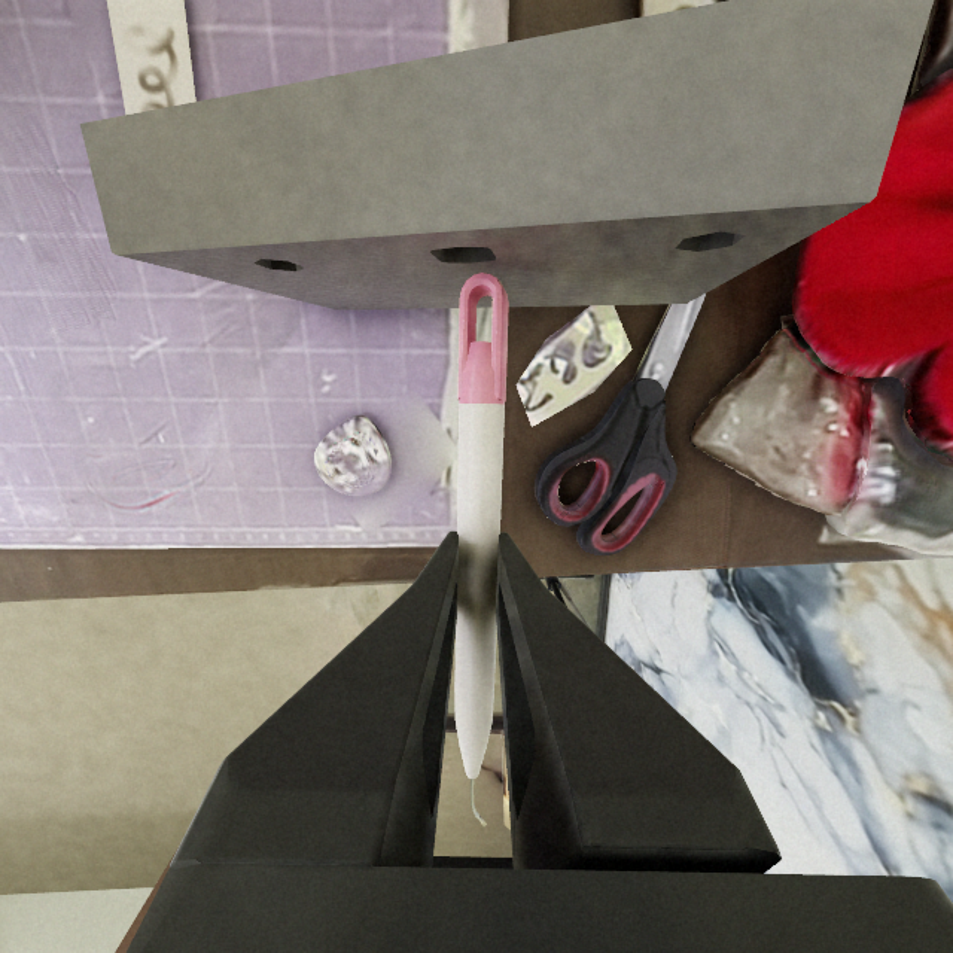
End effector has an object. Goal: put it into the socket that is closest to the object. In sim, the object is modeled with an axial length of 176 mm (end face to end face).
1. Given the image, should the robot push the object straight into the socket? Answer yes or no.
No. Swing the object's rear end 7° away from the camera, pivoting on its leading end. Move the object 5.4 mm left and 6.1 mm towards the camera. Then guide it straight in.
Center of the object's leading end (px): [485, 276]
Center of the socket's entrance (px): [464, 255]
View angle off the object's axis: 71°
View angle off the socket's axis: 75°
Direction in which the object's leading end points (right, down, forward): [0.02, -0.98, -0.17]
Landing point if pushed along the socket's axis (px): [485, 262]
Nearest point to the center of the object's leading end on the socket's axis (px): [464, 270]
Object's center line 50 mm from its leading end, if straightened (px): [480, 460]
